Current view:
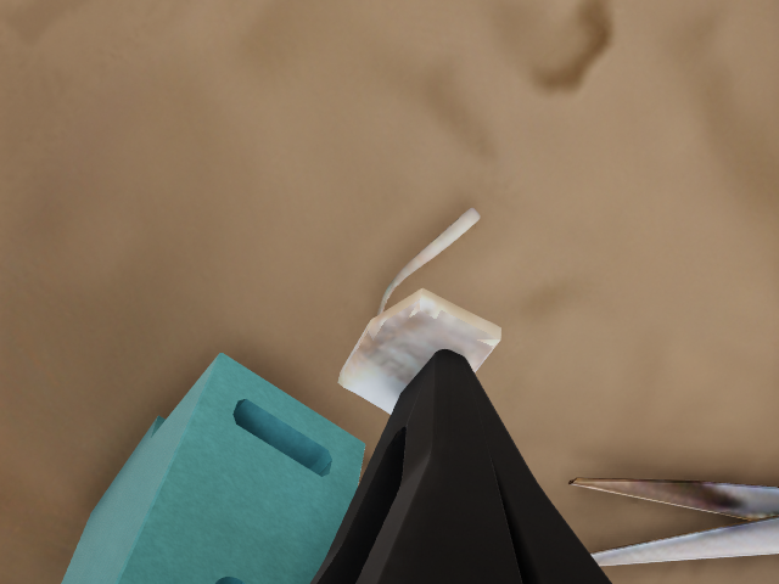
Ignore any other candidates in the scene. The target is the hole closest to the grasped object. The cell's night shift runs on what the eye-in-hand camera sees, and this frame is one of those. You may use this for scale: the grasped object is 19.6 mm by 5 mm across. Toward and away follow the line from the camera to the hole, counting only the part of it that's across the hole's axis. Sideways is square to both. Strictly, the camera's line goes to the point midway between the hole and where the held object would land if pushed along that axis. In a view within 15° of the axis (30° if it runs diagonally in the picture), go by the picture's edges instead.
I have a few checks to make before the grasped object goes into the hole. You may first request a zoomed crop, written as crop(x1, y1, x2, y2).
crop(100, 114, 570, 584)
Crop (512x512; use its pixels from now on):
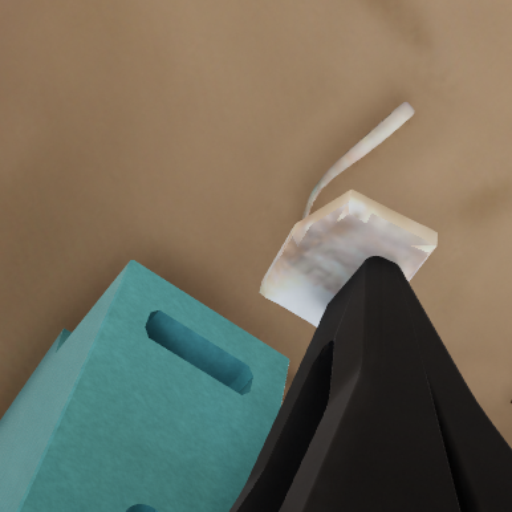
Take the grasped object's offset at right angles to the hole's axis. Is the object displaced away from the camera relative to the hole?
No
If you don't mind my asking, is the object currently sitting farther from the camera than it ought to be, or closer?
closer
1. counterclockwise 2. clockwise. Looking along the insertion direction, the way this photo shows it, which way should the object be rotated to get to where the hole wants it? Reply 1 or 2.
2
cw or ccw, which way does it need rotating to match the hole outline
cw
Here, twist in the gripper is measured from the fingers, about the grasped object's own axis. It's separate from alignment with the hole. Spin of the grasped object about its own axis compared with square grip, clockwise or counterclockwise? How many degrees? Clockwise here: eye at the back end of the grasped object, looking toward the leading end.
3 deg clockwise
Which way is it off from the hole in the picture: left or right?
Right
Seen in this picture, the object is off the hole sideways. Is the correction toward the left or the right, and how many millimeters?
Toward the left, 6 mm
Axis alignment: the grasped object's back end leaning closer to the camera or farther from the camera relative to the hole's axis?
Closer
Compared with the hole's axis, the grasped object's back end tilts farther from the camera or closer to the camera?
Closer
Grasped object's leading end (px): (293, 306)
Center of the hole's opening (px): (200, 352)
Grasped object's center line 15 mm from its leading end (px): (350, 258)
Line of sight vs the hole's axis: 51 deg
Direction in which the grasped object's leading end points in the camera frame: [-0.58, 0.54, 0.61]
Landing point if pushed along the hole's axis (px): (202, 401)
